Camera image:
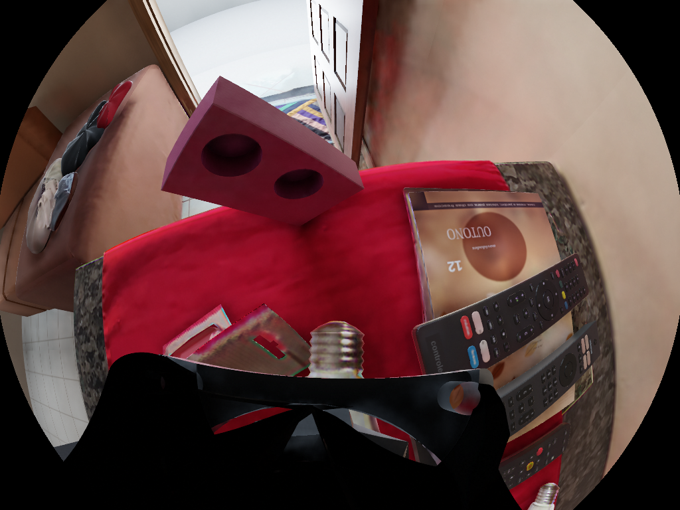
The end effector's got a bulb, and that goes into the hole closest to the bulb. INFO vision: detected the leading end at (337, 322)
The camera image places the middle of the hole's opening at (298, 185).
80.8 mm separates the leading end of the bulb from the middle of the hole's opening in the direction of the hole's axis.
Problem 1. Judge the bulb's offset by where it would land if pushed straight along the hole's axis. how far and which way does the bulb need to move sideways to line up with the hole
5 mm left
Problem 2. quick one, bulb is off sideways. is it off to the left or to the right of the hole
to the right
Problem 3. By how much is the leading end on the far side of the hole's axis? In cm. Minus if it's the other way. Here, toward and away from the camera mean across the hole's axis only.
0.0
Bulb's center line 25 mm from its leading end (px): (335, 372)
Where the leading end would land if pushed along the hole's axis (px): (307, 183)
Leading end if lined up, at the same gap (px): (327, 324)
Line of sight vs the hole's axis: 55°
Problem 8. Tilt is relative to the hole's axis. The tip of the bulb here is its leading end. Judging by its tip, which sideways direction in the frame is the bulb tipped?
Right
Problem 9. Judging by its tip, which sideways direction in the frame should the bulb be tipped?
Left
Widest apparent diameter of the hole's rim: 50 px
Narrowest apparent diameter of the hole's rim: 29 px
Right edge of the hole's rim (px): (323, 180)
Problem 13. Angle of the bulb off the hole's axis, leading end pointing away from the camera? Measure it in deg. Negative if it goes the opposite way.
6
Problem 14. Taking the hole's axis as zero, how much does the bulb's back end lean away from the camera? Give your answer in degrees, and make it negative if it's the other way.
-6
